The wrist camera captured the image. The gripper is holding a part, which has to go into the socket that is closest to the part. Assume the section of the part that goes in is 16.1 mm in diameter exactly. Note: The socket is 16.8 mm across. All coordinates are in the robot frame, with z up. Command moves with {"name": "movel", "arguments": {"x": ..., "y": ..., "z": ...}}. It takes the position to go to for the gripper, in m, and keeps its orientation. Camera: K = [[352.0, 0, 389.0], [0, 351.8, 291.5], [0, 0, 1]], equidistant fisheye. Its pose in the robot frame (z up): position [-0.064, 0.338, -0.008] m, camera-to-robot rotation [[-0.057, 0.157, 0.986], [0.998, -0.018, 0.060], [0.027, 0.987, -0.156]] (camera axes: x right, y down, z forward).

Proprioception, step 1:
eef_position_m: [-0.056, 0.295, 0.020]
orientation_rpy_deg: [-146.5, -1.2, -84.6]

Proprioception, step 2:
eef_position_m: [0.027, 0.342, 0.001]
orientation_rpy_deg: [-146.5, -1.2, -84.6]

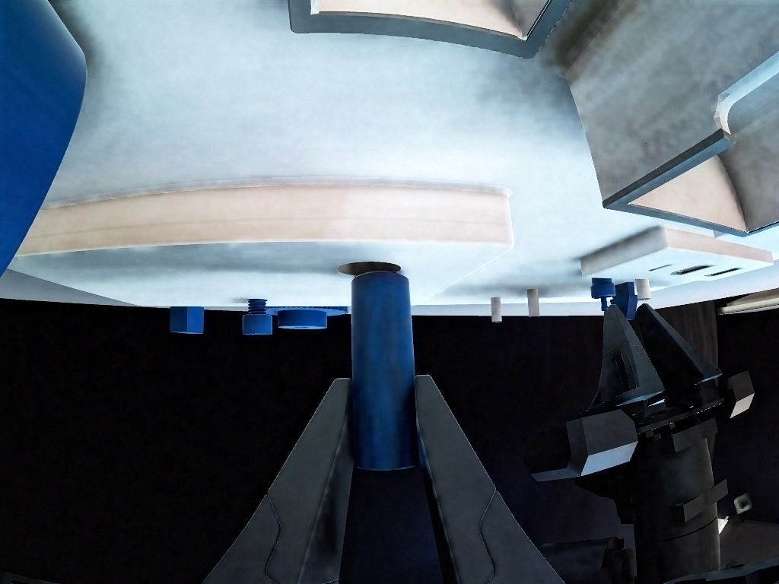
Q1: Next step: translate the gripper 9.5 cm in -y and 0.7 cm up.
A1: {"name": "movel", "arguments": {"x": 0.027, "y": 0.247, "z": 0.008}}

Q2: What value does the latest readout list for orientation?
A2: [-146.5, -1.2, -84.6]

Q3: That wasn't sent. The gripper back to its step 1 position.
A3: {"name": "movel", "arguments": {"x": -0.056, "y": 0.295, "z": 0.020}}

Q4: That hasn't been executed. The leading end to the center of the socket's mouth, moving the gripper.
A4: {"name": "movel", "arguments": {"x": 0.022, "y": 0.339, "z": -0.001}}
